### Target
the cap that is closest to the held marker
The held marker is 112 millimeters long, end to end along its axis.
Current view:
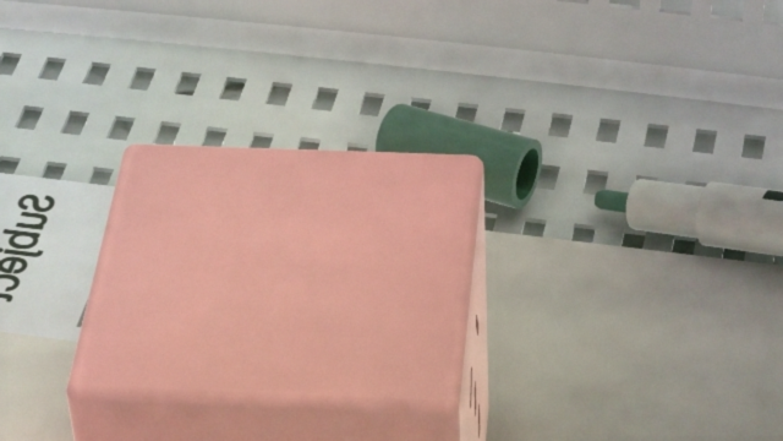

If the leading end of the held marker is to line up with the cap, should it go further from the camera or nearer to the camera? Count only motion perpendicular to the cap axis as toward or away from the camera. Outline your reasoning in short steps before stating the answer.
Leading end at (595, 198), cap at (527, 174)
Gap along the axis ≈ 11.9 mm
Pushed straight in, it lands at (539, 183)
Its miss has a component of 14.4 px further from the camera
Scale that way ≈ 1.78 px/mm
Offset = 14.4 / 1.78 = 8.1 mm
Final answer: nearer
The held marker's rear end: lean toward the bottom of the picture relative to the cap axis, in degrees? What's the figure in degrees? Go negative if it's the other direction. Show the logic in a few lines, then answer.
Leading end at (595, 198)
30 mm back along its center line: (742, 218)
If it were straight, that would be at (740, 238)
The difference has a component of 20.0 px toward the top of the picture
At about 5.31 px/mm, that's 20.0 / 5.31 = 3.8 mm
Its rear end leans asin(3.8 / 30) = 7° that way, so its leading end points toward the bottom of the picture
Final answer: -7
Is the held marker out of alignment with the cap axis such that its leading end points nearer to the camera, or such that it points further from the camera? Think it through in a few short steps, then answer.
Leading end at (595, 198)
30 mm back along its center line: (742, 218)
If it were straight, that would be at (740, 238)
The difference has a component of 2.6 px nearer to the camera
At about 1.46 px/mm, that's 2.6 / 1.46 = 1.8 mm
Its rear end leans asin(1.8 / 30) = 3° that way, so its leading end points further from the camera
Final answer: further
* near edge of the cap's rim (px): (518, 171)
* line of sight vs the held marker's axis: 68°
